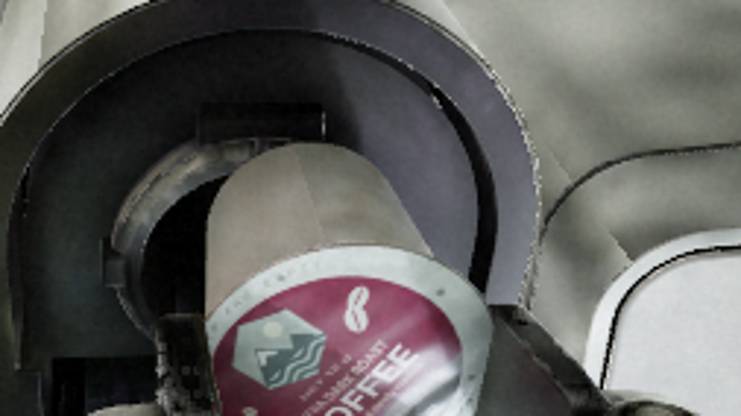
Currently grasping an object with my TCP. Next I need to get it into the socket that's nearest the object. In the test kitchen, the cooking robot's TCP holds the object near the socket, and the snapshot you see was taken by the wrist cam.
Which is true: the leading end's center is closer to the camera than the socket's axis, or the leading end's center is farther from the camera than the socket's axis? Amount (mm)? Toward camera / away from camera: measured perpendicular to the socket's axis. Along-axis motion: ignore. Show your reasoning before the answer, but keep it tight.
Leading end at [301, 225], socket at [255, 270]
Gap along the axis ≈ 1.1 mm
Pushed straight in, it lands at [300, 222]
Its miss has a component of 35.8 px closer to the camera
Scale that way ≈ 4.13 px/mm
Offset = 35.8 / 4.13 = 8.7 mm
Answer: closer, 8.7 mm
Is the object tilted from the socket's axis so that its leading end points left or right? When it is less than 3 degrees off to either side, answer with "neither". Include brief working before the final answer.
Leading end at [301, 225]
30 mm back along its center line: [327, 318]
If it were straight, that would be at [328, 319]
The difference has a component of 1.6 px left
At about 5.88 px/mm, that's 1.6 / 5.88 = 0.3 mm
Its back end leans asin(0.3 / 30) = 1° that way, so its leading end points right
Answer: neither
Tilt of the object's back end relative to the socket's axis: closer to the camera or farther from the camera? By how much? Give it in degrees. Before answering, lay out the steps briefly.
Leading end at [301, 225]
30 mm back along its center line: [327, 318]
If it were straight, that would be at [328, 319]
The difference has a component of 0.5 px closer to the camera
At about 4.54 px/mm, that's 0.5 / 4.54 = 0.1 mm
Its back end leans asin(0.1 / 30) = 0° that way
Answer: 0 degrees
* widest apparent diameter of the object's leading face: 192 px
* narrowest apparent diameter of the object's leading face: 158 px
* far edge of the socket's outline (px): [277, 355]
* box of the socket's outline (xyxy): [143, 171, 367, 356]
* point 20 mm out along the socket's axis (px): [268, 331]
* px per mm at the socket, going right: 5.0
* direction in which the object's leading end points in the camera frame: [-0.05, -0.56, 0.83]
